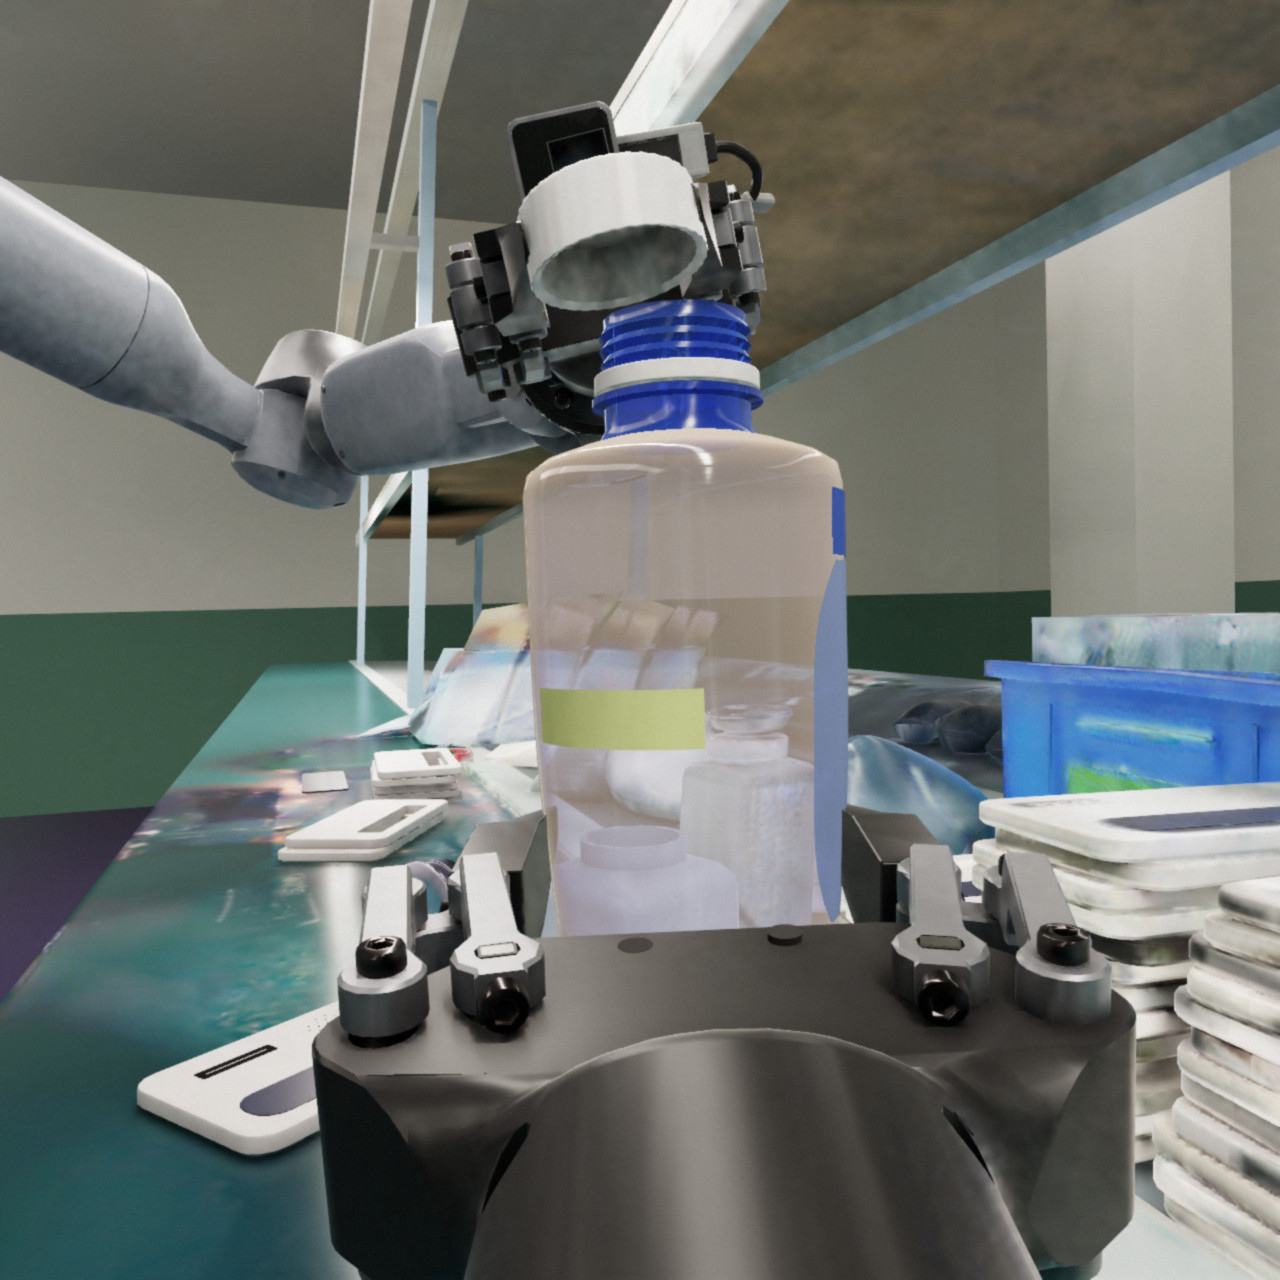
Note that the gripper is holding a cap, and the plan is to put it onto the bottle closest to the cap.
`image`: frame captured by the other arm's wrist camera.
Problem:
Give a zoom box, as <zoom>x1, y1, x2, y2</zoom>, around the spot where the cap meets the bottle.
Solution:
<zoom>400, 50, 820, 470</zoom>
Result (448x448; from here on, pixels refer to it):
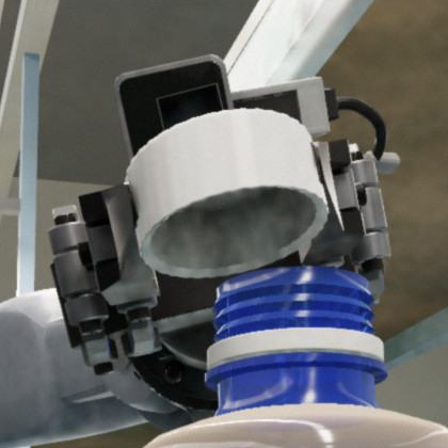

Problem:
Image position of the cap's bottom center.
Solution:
(234, 235)

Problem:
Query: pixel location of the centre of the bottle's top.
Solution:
(292, 288)

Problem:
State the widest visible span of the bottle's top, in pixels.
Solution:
152 px

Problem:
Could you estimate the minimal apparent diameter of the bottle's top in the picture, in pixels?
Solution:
43 px

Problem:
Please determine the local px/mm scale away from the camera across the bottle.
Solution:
1.4

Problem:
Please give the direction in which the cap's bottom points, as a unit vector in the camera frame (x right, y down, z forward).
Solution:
[0.21, 0.97, -0.08]

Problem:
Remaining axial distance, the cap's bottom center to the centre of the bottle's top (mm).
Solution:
8.5 mm

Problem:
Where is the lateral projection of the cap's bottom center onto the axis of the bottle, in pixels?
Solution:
(291, 245)

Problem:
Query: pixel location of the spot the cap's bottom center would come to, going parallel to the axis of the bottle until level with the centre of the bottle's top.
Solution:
(235, 280)

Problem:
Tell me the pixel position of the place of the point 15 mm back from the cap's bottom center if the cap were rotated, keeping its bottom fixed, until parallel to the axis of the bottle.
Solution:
(232, 156)

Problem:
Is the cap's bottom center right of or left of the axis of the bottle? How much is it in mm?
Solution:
left, 11.0 mm

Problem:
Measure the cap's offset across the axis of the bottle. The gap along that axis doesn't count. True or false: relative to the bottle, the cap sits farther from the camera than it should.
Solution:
False

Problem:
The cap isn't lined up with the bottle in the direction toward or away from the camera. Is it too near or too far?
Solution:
Too near

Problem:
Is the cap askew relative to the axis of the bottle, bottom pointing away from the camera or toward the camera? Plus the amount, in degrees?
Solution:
toward, 6°

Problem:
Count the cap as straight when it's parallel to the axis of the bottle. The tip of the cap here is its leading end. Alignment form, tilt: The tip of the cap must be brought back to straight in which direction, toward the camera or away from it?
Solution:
The tip must be brought back 6° away from the camera.

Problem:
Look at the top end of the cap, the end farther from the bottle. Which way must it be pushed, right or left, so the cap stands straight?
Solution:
Right

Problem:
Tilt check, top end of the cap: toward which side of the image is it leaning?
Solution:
Left
